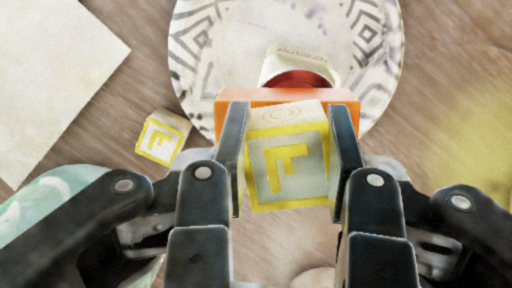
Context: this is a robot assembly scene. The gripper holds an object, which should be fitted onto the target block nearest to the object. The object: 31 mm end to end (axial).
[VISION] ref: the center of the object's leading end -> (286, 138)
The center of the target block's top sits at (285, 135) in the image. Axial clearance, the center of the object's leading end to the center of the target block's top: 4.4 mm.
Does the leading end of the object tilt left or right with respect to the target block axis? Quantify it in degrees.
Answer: Right, 1°
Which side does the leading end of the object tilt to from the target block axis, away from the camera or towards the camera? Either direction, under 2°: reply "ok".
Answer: ok
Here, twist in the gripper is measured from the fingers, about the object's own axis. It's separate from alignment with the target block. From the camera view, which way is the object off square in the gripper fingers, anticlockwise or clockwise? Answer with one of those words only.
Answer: anticlockwise
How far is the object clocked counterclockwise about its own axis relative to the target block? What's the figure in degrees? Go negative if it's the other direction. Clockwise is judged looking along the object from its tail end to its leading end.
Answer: +9
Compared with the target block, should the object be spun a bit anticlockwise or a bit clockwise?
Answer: clockwise
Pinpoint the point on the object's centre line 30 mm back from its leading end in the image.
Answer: (288, 168)
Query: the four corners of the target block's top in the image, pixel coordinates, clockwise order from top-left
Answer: (212, 100), (362, 101), (356, 168), (215, 166)
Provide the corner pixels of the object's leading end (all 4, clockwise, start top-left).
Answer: (244, 109), (319, 97), (327, 166), (256, 176)
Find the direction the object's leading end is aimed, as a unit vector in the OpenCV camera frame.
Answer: [0.06, -0.34, 0.94]
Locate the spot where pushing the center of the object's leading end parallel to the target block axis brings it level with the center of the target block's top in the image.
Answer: (286, 135)
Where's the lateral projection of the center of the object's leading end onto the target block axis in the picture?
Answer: (286, 138)
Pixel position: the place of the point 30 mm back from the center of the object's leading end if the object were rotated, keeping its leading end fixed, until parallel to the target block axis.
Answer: (289, 167)
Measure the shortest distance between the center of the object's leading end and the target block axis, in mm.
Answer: 0.3 mm
